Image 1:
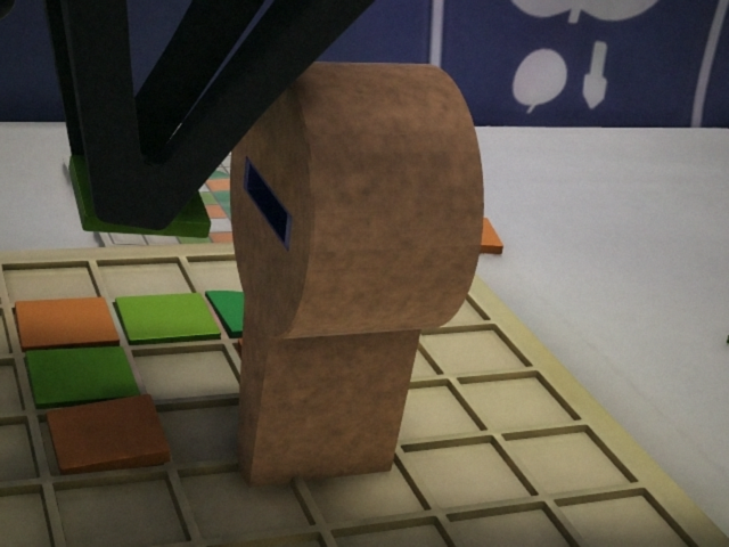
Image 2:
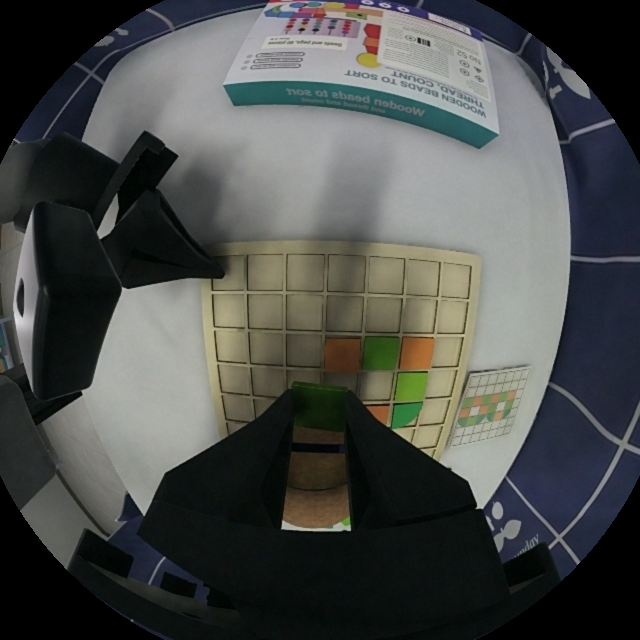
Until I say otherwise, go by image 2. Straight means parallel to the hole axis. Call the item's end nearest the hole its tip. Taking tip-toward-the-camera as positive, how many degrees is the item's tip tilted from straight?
-6 degrees
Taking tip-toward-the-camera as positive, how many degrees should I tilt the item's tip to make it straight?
6 degrees
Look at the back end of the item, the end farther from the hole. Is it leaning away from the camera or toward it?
Toward it
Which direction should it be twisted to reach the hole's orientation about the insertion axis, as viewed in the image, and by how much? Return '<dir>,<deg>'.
counterclockwise,7
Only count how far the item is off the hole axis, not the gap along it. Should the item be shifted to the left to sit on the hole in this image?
Yes
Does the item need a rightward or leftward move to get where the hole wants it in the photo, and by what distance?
Leftward, 2.9 mm
